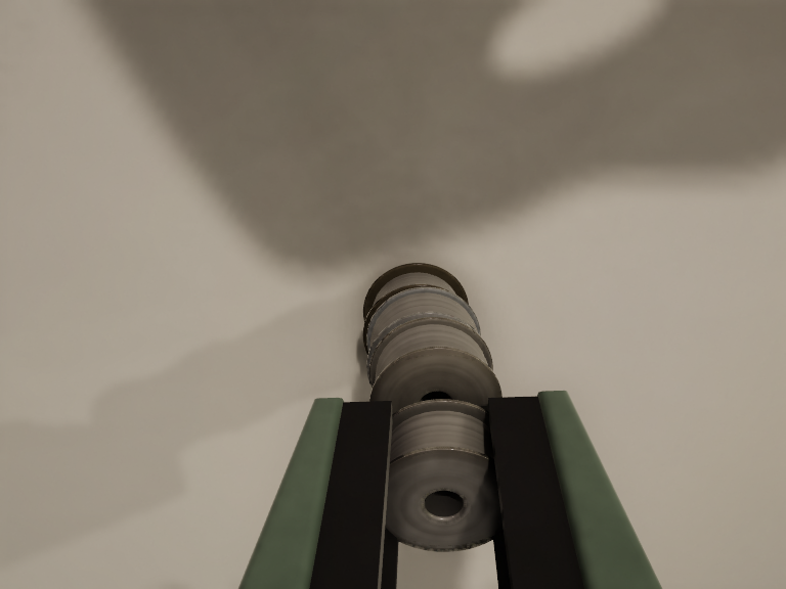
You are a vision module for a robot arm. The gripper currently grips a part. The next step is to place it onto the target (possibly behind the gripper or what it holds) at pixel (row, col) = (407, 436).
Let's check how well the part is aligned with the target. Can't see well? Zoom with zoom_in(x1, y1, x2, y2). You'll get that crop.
zoom_in(330, 280, 630, 580)
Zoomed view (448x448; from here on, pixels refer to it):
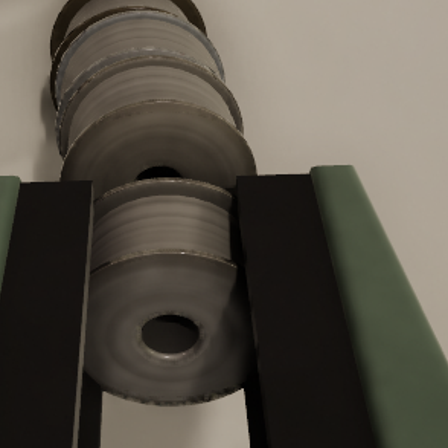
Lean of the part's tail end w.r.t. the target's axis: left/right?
left
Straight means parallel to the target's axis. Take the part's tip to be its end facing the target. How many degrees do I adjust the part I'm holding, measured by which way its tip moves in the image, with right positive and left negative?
-5°
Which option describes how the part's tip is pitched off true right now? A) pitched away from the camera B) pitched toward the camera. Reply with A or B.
B
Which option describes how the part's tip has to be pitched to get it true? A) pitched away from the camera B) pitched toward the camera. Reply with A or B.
A
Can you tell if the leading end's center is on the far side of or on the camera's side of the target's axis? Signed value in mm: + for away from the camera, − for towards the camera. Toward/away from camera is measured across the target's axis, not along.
3.9
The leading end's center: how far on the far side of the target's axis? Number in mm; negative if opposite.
3.9
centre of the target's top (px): (159, 191)
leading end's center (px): (167, 251)
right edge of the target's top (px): (259, 176)
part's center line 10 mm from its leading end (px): (169, 324)
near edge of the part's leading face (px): (155, 173)
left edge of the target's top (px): (60, 205)
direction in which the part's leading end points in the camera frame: [0.03, -0.54, 0.84]
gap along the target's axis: 5.7 mm
